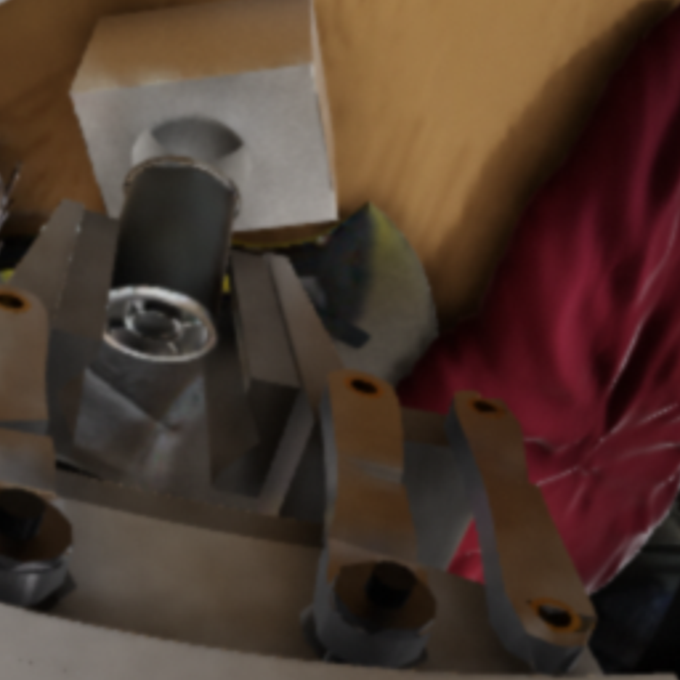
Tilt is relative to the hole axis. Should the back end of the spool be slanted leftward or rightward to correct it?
It should be slanted rightward.

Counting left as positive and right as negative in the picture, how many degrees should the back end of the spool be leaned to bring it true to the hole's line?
-1.7°

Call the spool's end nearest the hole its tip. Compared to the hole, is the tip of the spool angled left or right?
Right.

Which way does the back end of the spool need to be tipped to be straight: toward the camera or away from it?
The back end needs to be tipped toward the camera.

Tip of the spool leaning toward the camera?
Yes
